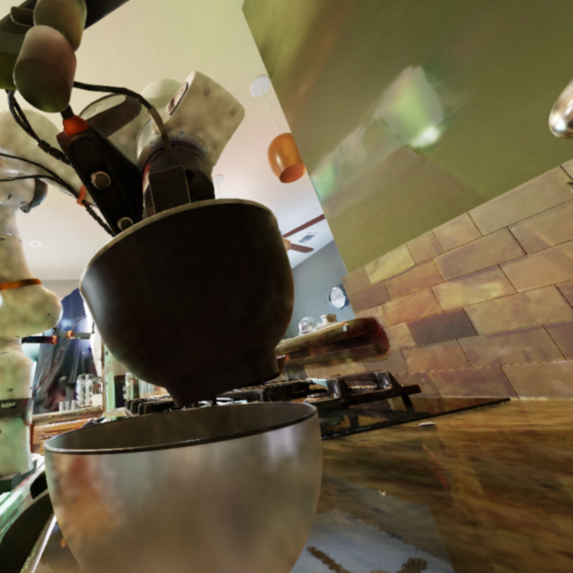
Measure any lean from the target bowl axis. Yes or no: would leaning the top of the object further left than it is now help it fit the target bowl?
no
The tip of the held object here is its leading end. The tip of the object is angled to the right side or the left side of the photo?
It is angled to the right side.
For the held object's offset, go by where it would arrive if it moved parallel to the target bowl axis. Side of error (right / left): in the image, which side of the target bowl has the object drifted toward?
Right
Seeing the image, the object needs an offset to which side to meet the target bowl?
The left
